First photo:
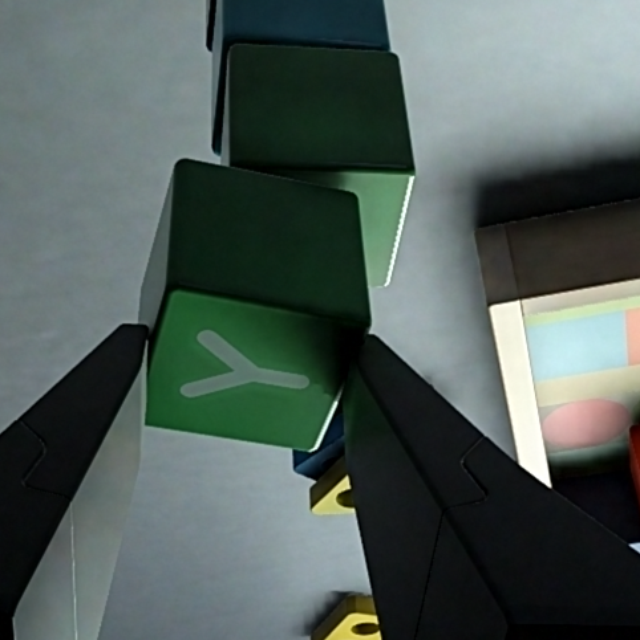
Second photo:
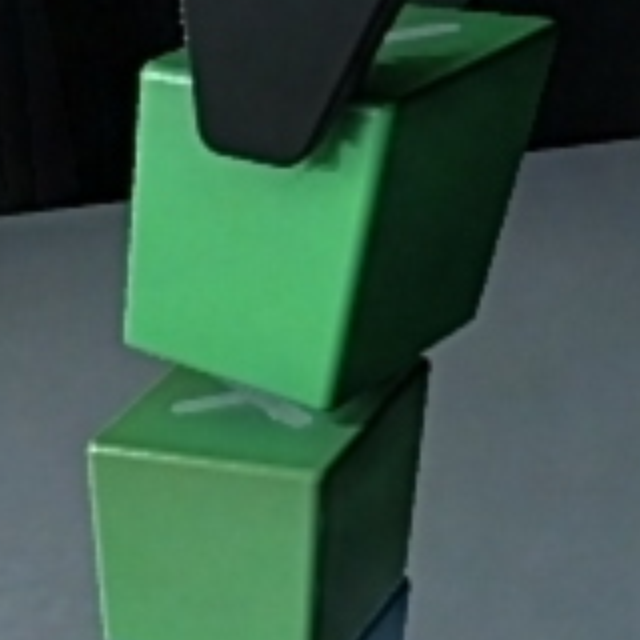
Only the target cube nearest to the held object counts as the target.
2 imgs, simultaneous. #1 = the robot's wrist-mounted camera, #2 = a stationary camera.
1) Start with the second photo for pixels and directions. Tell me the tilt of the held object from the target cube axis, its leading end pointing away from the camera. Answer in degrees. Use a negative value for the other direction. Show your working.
Leading end at (295, 334)
20 mm back along its center line: (328, 145)
If it were straight, that would be at (302, 146)
The difference has a component of 1.9 px toward the camera
At about 2.86 px/mm, that's 1.9 / 2.86 = 0.7 mm
Its back end leans asin(0.7 / 20) = 2° that way, so its leading end points away from the camera
Answer: 2
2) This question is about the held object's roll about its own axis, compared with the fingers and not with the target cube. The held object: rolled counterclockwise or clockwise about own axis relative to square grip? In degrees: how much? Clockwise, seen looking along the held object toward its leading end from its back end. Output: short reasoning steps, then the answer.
Across its leading end, its midline runs from (194, 304) to (408, 368)
Square in the fingers, that would run from (182, 312) to (420, 358)
So it's rolled about 11° clockwise
Answer: 11 degrees clockwise
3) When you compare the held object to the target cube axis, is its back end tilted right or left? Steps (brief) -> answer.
Leading end at (295, 334)
20 mm back along its center line: (328, 145)
If it were straight, that would be at (302, 146)
The difference has a component of 26.8 px right
At about 10.3 px/mm, that's 26.8 / 10.3 = 2.6 mm
Its back end leans asin(2.6 / 20) = 7° that way, so its leading end points left
Answer: right
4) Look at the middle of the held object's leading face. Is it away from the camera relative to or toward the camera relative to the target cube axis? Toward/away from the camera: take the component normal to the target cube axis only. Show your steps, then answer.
The second photo: leading end at (295, 334), target cube at (256, 397)
The first photo: leading end at (247, 242), target cube at (315, 230)
Let g be the gap along the axis, d the offset away from the second photo's camera, and s the offset to the right in the second photo
s ≈ 4.1 mm
In the second photo it looks 6.6 mm out along the axis: 0.91 g + 0.42 d - 0.01 s = 6.6
In the first photo it looks -10.9 mm across the axis (right is positive): -0.96 d - 0.27 s = -10.9
Solving: g = 2.6 mm, d = 10.2 mm
Answer: away
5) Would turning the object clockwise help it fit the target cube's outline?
No.
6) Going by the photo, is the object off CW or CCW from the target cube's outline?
It's off 10° CW.
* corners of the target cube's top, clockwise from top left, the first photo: (228, 162), (419, 170), (391, 291), (219, 286)
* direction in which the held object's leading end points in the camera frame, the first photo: [-0.05, -0.65, 0.76]
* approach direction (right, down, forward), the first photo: [-0.06, -0.74, 0.67]
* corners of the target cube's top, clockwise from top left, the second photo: (79, 443), (200, 335), (438, 350), (326, 476)
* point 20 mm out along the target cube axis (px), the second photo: (258, 211)
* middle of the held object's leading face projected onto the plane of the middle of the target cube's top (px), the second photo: (294, 355)
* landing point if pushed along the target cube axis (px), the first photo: (247, 230)
